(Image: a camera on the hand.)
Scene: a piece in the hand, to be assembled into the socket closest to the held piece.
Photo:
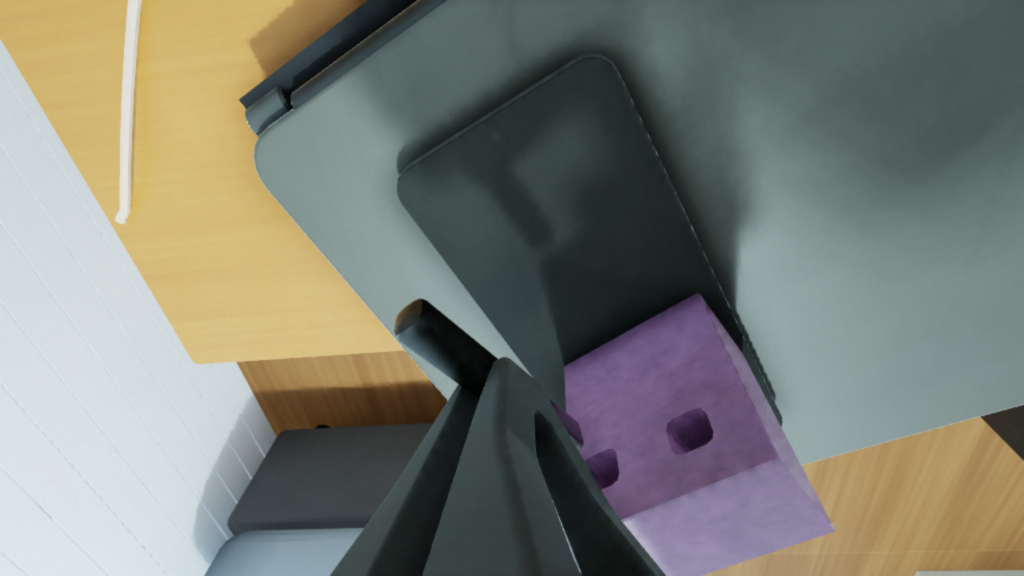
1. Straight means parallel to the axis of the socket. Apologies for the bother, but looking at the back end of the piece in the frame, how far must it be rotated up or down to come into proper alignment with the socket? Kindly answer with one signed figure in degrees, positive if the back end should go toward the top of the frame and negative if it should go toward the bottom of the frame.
+5°

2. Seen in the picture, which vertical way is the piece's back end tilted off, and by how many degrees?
Down, 5°

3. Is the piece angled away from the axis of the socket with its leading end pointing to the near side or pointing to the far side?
Far side

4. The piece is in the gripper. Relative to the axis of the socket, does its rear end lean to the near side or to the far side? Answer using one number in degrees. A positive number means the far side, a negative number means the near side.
-10

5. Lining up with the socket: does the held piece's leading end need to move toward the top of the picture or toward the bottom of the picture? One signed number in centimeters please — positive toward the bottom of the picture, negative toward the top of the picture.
0.03

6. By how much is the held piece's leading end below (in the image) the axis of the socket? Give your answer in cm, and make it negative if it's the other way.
-0.03

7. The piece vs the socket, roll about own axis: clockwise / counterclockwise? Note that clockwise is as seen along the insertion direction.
Counterclockwise

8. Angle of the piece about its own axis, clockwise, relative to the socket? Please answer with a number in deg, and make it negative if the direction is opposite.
-4

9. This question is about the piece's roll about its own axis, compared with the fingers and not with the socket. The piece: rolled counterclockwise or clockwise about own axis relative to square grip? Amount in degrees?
Counterclockwise, 1°

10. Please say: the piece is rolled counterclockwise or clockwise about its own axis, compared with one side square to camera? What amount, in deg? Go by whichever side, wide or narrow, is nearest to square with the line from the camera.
Clockwise, 32°

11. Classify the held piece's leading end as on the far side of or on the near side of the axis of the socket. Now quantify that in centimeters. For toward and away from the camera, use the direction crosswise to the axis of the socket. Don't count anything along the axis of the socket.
Far side, 0.04 cm

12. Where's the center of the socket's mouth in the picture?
(599, 470)

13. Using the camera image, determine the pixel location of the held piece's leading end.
(570, 440)

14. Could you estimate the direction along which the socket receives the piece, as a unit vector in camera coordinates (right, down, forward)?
[0.63, 0.68, 0.37]

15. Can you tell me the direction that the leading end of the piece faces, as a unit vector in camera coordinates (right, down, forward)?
[0.61, 0.58, 0.53]

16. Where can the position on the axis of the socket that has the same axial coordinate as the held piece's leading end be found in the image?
(570, 441)

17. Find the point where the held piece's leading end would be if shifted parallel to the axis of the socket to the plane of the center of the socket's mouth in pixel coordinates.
(599, 469)
